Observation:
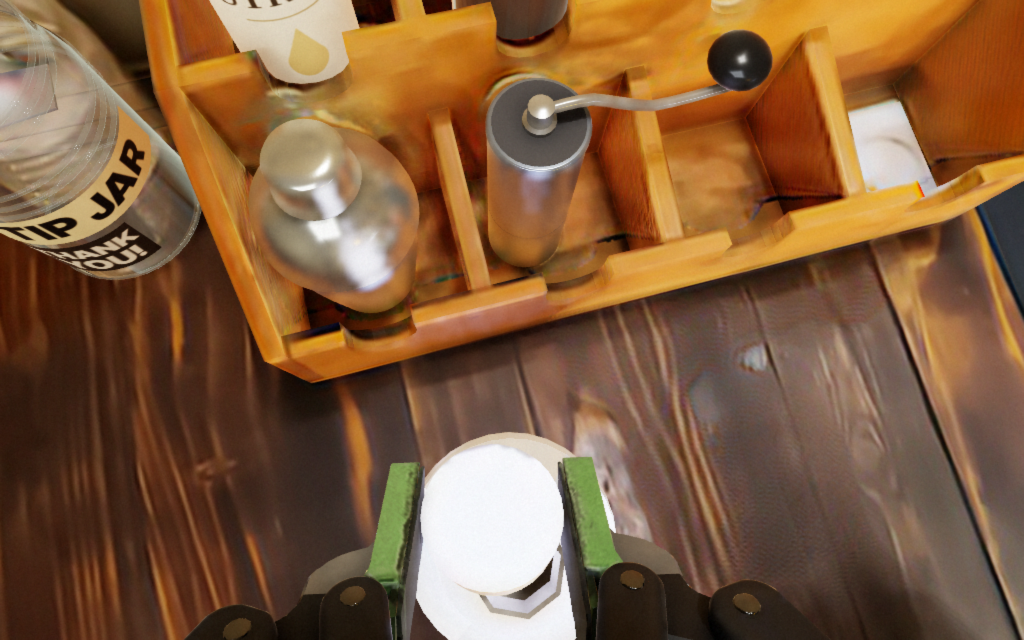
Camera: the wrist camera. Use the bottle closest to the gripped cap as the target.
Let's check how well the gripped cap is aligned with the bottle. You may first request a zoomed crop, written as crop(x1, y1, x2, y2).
crop(260, 280, 620, 640)
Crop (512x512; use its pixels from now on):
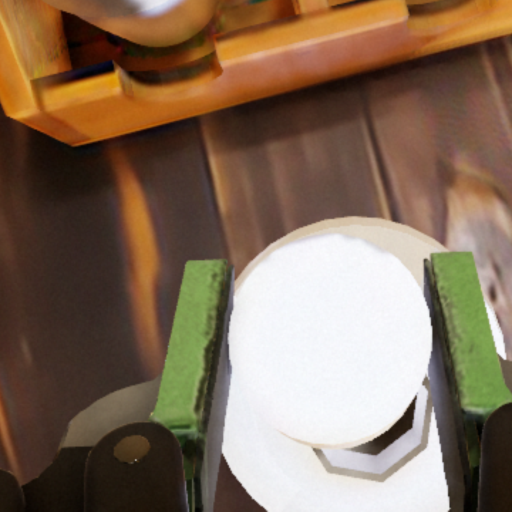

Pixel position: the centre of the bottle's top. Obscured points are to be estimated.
(365, 407)

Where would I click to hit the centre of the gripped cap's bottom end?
(332, 349)

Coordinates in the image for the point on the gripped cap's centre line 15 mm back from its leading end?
(330, 336)

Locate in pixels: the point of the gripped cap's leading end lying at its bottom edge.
(331, 449)

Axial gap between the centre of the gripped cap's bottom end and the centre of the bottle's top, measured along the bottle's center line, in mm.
Hard to tell when looking along the axis: probably 4 to 23 mm. A side view would settle it.

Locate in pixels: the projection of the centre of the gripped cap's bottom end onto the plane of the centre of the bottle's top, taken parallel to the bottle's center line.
(332, 343)

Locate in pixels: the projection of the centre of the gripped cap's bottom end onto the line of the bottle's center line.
(369, 419)

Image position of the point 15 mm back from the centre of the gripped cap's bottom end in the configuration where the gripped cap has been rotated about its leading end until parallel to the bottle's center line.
(333, 358)

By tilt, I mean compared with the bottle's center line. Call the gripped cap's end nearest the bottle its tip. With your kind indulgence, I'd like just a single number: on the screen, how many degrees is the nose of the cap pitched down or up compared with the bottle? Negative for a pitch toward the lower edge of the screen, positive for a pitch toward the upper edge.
-13°

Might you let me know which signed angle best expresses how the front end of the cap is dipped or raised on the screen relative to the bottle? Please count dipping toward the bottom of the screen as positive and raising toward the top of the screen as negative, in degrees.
+13°

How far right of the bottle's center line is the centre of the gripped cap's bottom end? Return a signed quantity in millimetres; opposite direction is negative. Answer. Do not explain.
-6.5

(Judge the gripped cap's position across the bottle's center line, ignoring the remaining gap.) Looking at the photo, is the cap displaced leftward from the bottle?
Yes

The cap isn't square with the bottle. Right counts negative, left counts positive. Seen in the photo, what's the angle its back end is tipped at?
2°

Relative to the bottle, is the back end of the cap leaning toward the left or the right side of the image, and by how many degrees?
Toward the left side, 2 degrees

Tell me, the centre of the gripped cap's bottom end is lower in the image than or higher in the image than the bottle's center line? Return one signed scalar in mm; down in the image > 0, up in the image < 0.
-11.8

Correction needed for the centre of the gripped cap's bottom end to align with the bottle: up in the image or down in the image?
down

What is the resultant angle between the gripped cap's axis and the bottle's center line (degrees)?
13°
